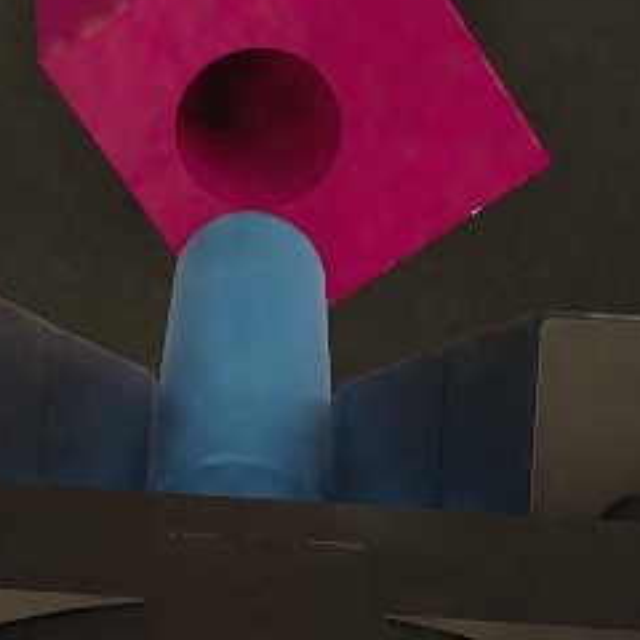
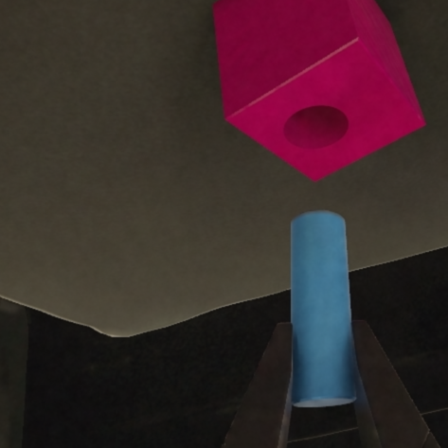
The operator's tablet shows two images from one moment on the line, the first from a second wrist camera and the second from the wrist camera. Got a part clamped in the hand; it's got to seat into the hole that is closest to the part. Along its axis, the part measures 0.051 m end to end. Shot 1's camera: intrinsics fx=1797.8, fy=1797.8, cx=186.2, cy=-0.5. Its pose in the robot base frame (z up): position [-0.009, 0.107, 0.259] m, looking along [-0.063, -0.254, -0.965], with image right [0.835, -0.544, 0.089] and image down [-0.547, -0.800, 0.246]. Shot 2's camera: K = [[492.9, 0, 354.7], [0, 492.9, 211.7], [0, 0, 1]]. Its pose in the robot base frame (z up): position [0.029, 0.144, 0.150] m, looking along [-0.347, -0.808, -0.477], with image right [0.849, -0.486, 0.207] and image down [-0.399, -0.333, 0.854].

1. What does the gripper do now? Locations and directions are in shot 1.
Swing the part's back end 8° to the right, pivoting on its leading end. Move the part 7 mm to the right and 5 mm toward the viewer. Then guide it straight in.
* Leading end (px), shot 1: [250, 278]
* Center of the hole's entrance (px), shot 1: [258, 129]
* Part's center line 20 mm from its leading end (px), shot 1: [247, 366]
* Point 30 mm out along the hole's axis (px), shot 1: [295, 218]
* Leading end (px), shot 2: [318, 221]
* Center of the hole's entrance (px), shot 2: [316, 128]
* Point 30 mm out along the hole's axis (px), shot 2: [334, 209]
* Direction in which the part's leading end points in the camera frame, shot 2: [-0.07, -0.88, 0.47]
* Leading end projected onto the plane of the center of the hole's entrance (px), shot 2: [302, 144]
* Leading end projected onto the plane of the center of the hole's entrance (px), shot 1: [221, 185]
